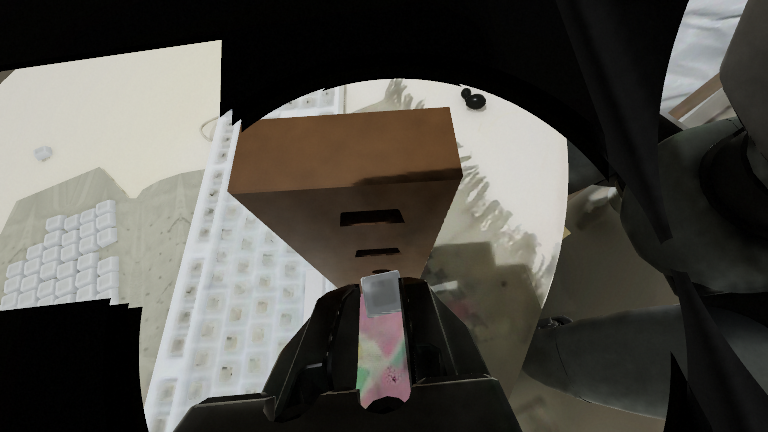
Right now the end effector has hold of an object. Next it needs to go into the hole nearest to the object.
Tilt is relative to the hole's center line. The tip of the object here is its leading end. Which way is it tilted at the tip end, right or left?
left
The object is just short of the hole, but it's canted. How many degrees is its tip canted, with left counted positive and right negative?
+8.6°
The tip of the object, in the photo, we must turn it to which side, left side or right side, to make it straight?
right
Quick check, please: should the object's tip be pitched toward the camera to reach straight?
No
